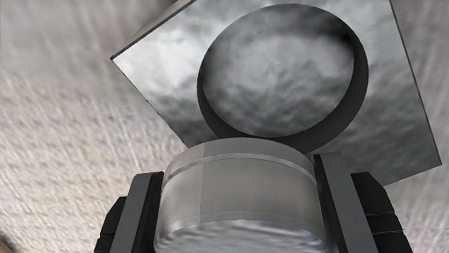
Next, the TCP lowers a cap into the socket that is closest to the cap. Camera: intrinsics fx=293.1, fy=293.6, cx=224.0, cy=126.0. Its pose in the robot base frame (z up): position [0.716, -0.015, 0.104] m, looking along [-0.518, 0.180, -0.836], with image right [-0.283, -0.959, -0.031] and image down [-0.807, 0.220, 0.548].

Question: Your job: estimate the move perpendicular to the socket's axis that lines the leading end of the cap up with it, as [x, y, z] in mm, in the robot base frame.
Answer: [17.2, -16.4, 0.0]
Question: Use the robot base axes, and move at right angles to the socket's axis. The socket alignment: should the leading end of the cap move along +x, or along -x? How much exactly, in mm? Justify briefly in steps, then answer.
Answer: Move right ≈ 14.1 mm, along [-0.13, -0.99, 0.00]
Move to the far side ≈ -19.1 mm, along [-0.99, 0.13, 0.00]
x: 14.1 × -0.13 + -19.1 × -0.99 = 17.1 mm
Answer: 17.1 mm +x
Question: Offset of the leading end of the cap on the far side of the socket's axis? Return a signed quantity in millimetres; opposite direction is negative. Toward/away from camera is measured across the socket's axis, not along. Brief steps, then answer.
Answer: Leading end at (239, 183), socket at (280, 93)
Gap along the axis ≈ 13.1 mm
Pushed straight in, it lands at (238, 153)
Its miss has a component of 55.0 px to the far side
Scale that way ≈ 2.88 px/mm
Offset = 55.0 / 2.88 = 19.1 mm
Answer: +19.1
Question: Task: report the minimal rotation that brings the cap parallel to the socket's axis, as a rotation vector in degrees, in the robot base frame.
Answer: [3, 15, 0]
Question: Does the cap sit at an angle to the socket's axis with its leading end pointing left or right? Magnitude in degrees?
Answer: 1° right
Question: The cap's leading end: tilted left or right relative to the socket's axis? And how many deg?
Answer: 1° right
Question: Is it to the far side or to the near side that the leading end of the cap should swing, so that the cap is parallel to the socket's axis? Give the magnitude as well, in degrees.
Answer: 16° to the far side
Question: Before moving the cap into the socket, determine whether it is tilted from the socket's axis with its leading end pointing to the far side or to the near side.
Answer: Near side
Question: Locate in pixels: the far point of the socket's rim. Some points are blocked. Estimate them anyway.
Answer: (284, 158)
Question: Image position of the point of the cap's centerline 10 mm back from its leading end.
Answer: (240, 218)
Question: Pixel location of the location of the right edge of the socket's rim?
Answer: (368, 81)
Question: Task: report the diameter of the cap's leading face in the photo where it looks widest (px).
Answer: 151
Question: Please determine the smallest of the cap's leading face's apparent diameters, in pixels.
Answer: 79
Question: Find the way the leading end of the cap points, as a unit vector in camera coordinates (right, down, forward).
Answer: [0.00, -0.75, 0.66]
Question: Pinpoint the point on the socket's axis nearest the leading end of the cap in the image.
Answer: (287, 118)
